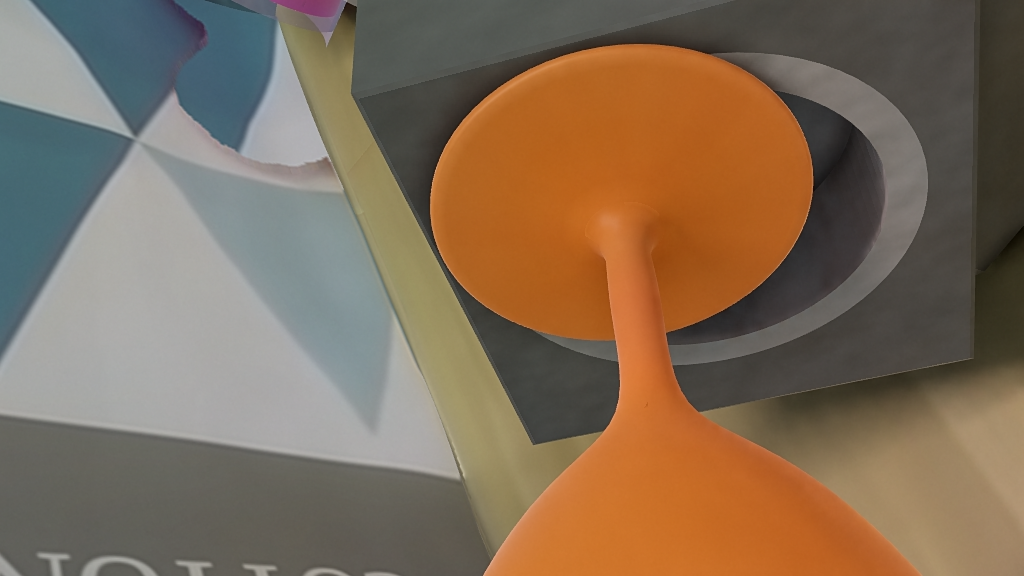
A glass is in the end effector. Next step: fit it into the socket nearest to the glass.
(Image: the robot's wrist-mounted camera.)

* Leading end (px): [620, 204]
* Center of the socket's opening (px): [699, 231]
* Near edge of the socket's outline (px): [680, 92]
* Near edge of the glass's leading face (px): [587, 47]
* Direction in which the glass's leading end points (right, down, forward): [-0.04, -0.70, 0.71]
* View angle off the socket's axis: 48°
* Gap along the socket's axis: 3.3 mm
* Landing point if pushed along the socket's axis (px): [618, 192]
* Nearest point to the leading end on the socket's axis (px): [702, 243]
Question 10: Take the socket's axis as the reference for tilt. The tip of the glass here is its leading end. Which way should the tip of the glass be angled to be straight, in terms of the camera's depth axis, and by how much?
Toward the camera, 5°
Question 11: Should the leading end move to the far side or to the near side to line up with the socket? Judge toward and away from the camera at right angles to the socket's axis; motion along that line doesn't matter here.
Far side
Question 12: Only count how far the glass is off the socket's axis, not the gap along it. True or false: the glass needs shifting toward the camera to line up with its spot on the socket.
False
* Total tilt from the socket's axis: 5°
